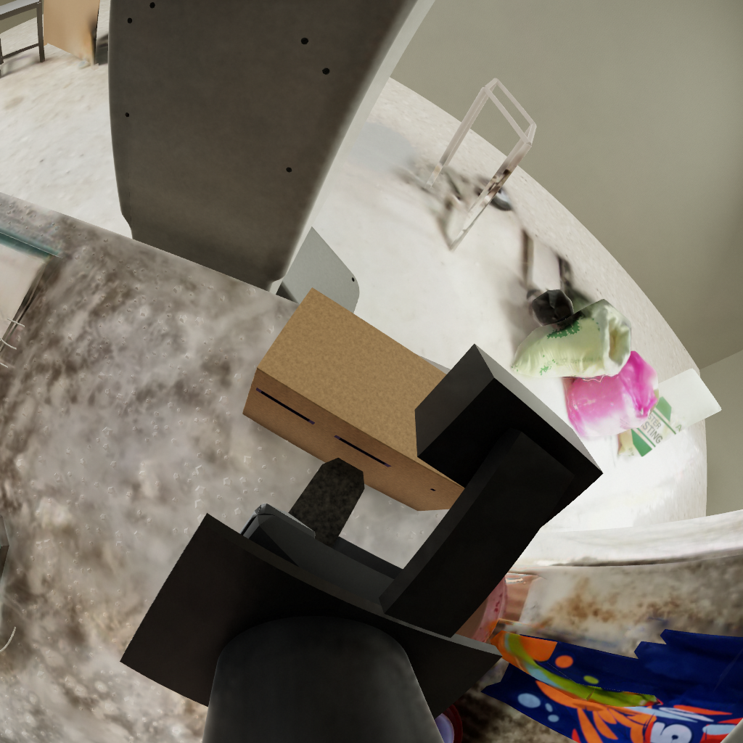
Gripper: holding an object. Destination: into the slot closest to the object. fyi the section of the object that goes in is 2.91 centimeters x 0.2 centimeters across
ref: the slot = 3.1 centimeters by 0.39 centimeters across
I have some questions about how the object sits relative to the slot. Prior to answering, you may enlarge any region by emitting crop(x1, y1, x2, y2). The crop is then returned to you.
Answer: crop(270, 390, 420, 540)
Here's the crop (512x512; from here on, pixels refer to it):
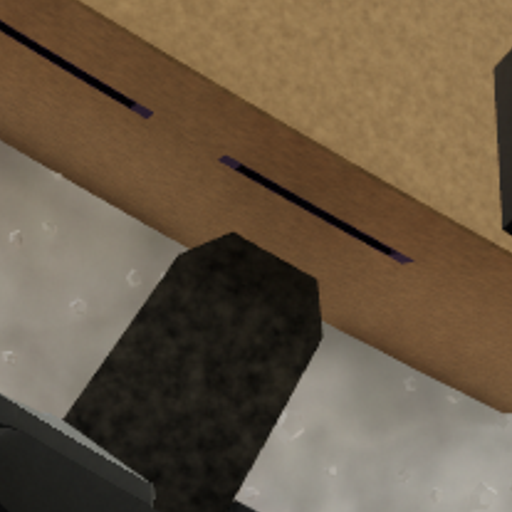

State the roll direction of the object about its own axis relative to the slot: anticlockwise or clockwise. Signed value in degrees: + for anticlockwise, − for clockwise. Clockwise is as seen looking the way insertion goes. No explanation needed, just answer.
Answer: 20

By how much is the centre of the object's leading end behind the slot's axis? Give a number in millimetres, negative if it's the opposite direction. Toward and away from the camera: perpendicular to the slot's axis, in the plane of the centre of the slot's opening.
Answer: -0.5

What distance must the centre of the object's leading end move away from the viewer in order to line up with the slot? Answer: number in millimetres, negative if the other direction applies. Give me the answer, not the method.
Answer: 0.5

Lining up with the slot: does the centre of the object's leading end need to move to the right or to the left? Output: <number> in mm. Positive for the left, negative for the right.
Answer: -3.2

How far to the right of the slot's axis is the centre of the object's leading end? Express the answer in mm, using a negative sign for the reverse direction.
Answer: -3.2

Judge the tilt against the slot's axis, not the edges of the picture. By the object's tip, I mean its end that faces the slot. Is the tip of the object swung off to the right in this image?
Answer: Yes.

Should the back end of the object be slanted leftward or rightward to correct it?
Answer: It should be slanted rightward.

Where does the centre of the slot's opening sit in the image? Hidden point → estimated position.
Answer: (317, 211)

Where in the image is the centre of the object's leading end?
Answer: (274, 257)

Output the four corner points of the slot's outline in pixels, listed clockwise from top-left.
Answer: (234, 168), (241, 164), (398, 252), (388, 255)

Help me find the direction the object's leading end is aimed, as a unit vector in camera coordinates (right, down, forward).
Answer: [0.48, -0.73, 0.48]

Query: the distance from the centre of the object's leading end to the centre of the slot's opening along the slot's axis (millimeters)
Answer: 10.4 mm

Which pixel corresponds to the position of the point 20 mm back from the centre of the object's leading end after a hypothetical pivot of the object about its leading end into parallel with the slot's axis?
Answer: (224, 365)

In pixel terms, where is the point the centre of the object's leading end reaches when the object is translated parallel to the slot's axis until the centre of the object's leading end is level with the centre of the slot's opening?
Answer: (299, 202)
